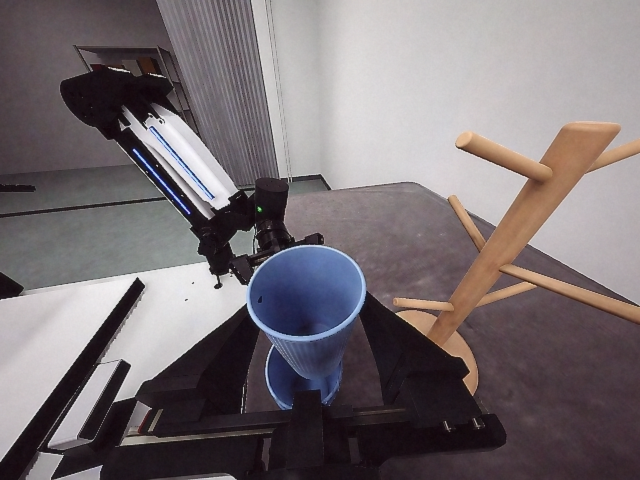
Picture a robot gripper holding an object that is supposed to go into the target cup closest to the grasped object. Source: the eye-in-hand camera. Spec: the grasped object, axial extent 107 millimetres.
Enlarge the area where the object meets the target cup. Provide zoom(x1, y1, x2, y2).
zoom(180, 230, 400, 450)
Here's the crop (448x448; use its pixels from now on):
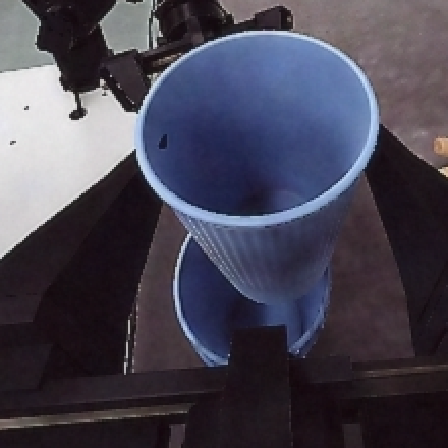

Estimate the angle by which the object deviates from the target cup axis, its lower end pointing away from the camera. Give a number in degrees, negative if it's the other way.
-0.5

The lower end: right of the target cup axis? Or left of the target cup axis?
Right

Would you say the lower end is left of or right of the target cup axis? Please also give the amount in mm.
Right, 13.3 mm

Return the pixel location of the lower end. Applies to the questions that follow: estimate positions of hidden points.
[275, 241]

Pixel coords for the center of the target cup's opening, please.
[253, 265]

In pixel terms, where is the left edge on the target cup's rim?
[178, 283]

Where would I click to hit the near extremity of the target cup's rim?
[264, 360]

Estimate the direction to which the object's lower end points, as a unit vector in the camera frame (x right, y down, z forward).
[0.05, 0.80, 0.60]

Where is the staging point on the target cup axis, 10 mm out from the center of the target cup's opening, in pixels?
[251, 257]

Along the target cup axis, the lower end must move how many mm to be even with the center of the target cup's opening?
Unclear at this size: about 9 to 34 mm. A closer look would help.

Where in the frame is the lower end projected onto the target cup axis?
[251, 253]

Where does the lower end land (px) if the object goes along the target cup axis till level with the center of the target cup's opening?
[277, 253]
